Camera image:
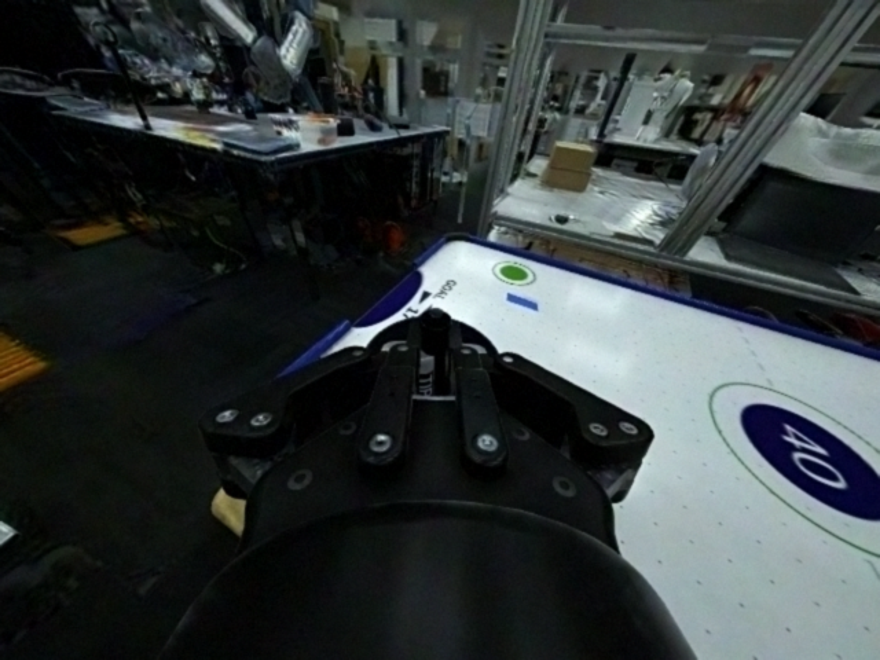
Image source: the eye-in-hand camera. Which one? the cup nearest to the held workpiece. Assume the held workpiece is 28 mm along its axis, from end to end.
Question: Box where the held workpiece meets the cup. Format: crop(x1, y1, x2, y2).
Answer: crop(340, 220, 630, 510)
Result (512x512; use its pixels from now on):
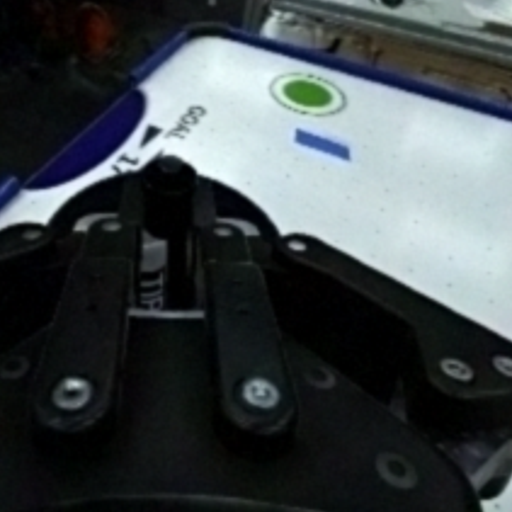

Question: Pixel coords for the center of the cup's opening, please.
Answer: x=165, y=252

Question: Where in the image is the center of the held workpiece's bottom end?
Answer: x=166, y=224

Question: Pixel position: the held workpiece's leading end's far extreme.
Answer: x=167, y=208

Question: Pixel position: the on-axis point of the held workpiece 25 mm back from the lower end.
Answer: x=170, y=170

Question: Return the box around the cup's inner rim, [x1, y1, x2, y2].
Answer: [38, 171, 287, 370]

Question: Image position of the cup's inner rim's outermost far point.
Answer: x=173, y=171

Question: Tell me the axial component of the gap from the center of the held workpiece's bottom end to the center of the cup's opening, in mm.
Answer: 4.9 mm

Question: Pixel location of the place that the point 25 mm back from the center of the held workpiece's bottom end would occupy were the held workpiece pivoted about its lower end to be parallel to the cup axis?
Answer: x=171, y=171

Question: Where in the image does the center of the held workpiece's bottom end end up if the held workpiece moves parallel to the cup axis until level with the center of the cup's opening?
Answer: x=165, y=233

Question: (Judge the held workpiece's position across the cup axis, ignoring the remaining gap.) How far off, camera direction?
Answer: 8.6 mm too far from the camera.

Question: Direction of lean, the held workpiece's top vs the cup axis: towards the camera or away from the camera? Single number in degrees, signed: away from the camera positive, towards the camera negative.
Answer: 1.1
